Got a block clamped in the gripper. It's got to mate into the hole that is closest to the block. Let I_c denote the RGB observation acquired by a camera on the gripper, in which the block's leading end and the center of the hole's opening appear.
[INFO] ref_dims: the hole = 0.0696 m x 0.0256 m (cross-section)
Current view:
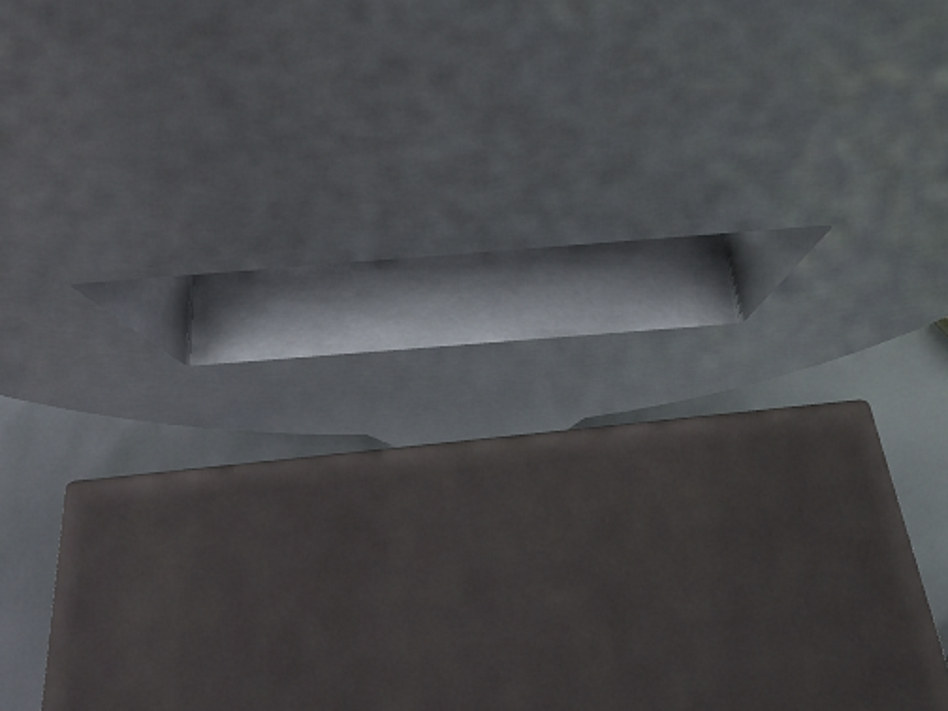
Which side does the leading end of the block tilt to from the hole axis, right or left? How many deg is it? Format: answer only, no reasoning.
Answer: 1.2° left
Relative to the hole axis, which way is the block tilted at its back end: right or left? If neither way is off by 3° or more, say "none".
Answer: none
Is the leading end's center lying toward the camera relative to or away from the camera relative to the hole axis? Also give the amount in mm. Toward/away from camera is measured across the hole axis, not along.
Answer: 0.8 mm away
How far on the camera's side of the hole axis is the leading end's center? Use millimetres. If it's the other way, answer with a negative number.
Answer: -0.8
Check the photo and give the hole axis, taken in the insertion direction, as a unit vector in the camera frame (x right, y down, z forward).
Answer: [-0.07, -0.95, 0.31]
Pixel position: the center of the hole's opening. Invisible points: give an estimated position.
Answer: (459, 306)
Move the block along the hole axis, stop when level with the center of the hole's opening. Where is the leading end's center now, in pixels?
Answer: (462, 309)
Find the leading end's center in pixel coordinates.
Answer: (473, 466)
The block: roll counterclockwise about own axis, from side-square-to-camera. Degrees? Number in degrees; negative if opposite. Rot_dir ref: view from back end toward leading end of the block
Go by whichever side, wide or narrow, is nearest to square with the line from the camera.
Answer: 2.1
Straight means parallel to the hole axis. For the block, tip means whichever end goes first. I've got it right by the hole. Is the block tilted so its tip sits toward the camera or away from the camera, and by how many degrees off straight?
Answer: Tip away from the camera, 2.3°
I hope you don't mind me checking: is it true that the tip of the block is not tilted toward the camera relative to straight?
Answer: Yes
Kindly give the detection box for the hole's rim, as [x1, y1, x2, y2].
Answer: [68, 224, 835, 366]
